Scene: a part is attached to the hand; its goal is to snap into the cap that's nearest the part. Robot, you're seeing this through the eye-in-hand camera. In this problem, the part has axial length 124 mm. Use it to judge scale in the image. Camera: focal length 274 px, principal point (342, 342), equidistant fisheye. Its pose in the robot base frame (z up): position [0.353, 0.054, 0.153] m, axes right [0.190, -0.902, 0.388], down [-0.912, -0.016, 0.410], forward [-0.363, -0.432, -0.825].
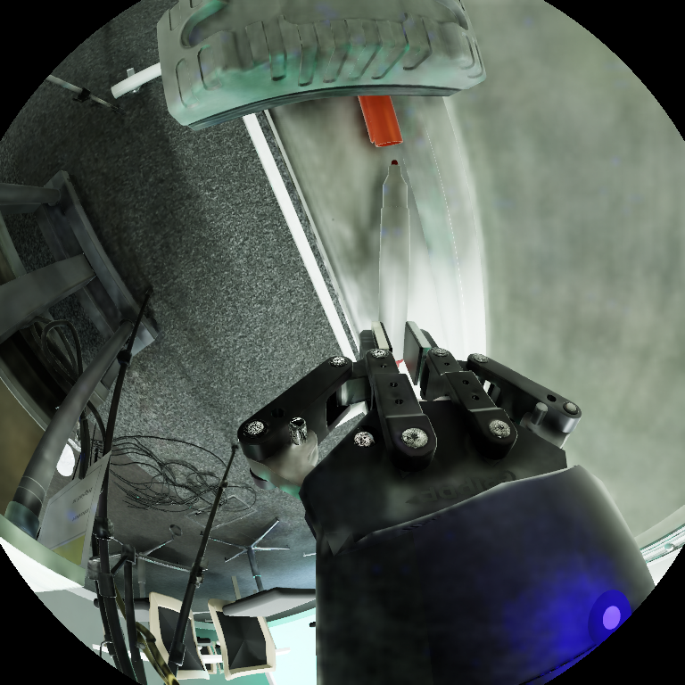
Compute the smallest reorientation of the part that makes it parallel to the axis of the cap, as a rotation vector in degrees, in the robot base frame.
[3, -6, 18]
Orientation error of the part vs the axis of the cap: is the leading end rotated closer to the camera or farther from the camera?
Farther
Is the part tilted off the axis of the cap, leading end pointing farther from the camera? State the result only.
Yes
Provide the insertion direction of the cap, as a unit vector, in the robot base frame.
[0.89, 0.45, -0.01]
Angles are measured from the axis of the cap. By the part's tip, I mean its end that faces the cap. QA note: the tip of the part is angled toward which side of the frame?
Right
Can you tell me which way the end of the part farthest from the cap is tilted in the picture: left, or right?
Left
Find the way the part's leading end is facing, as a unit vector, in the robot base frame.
[0.98, 0.15, -0.13]
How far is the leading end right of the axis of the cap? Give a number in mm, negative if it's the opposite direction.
0.6
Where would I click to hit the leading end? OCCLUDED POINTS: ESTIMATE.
(394, 160)
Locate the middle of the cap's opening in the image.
(389, 143)
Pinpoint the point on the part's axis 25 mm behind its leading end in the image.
(395, 200)
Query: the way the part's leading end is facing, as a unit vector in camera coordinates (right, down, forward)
[0.00, -0.95, -0.31]
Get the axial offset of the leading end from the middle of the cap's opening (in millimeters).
10.3
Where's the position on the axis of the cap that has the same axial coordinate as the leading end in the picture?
(393, 160)
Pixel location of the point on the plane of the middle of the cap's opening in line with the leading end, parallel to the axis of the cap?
(390, 143)
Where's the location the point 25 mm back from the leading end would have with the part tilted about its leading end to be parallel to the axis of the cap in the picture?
(403, 200)
